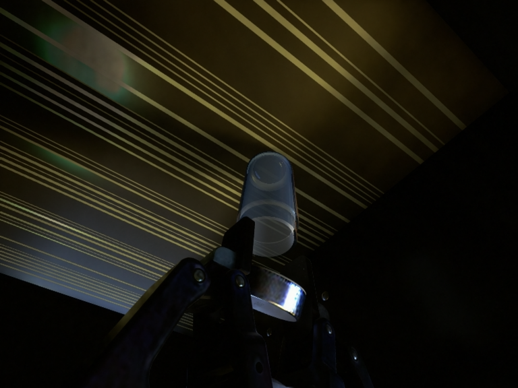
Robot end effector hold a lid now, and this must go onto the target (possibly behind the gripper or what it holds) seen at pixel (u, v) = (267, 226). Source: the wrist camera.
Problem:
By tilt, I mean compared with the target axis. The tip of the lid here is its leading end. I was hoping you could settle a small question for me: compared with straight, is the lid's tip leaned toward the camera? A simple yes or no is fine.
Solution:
Yes
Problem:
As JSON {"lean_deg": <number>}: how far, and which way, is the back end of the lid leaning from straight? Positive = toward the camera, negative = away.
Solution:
{"lean_deg": -21}
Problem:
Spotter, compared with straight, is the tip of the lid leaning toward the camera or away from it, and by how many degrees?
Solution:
Toward the camera, 21°
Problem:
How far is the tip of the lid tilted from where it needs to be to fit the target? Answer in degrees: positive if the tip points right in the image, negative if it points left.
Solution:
+18°
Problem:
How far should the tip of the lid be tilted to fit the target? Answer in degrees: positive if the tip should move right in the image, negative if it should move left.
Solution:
-18°
